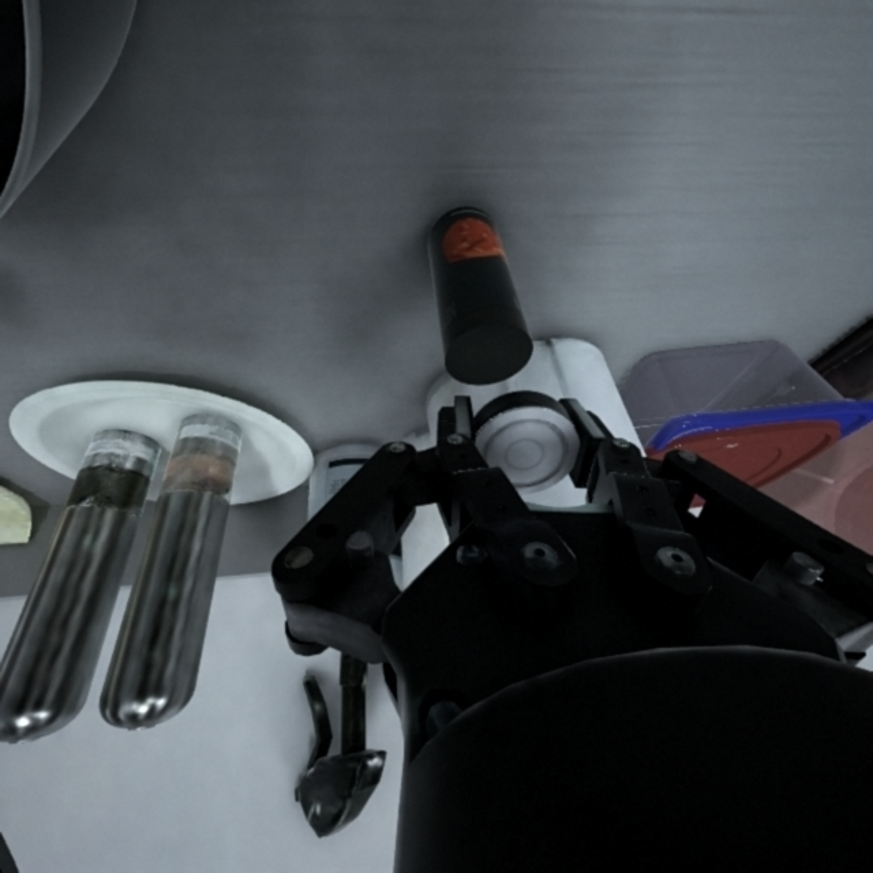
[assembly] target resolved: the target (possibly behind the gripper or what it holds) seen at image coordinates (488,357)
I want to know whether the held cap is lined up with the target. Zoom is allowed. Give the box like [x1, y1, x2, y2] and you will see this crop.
[350, 280, 600, 530]
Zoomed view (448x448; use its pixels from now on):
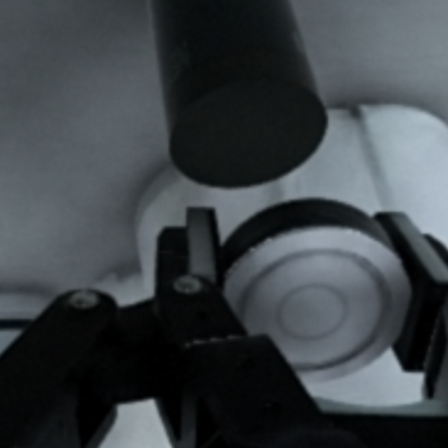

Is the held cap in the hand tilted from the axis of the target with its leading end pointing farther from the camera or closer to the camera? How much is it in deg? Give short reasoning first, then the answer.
If it were straight, the held cap would be seen about 62° from end-on
It's seen about 36° from end-on
Its back end leans 62 - 36 = 26° closer to the camera, so its leading end points farther from the camera
Final answer: Farther, 26°

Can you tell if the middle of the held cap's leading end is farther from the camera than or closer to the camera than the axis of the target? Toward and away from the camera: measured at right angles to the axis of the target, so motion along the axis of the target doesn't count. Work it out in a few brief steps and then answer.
Leading end at (301, 278), target at (247, 139)
Gap along the axis ≈ 41.4 mm
Pushed straight on, it lands at (267, 138)
Its miss has a component of 4.6 px farther from the camera
Scale that way ≈ 2.59 px/mm
Offset = 4.6 / 2.59 = 1.8 mm
Final answer: Farther

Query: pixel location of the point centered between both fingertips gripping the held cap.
(287, 242)

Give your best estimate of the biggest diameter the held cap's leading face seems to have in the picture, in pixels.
185 px

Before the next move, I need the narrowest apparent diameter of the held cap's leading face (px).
146 px

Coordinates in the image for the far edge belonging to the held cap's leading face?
(317, 344)

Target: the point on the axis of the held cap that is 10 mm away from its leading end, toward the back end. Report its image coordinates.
(309, 305)

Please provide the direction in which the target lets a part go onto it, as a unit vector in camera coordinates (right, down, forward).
[-0.10, -0.86, 0.51]

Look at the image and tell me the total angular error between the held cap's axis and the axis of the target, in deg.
26°
